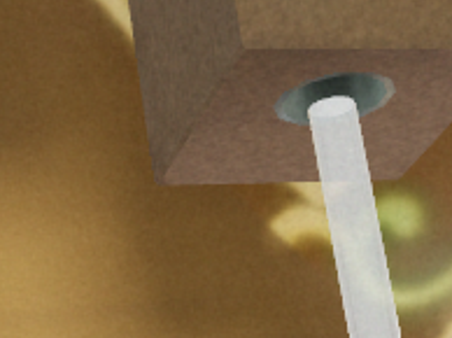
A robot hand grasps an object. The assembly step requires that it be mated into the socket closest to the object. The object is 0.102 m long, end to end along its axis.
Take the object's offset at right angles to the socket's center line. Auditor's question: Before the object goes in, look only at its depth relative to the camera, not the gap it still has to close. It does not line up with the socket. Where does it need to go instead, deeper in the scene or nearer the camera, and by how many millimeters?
Deeper in the scene, 4.7 mm
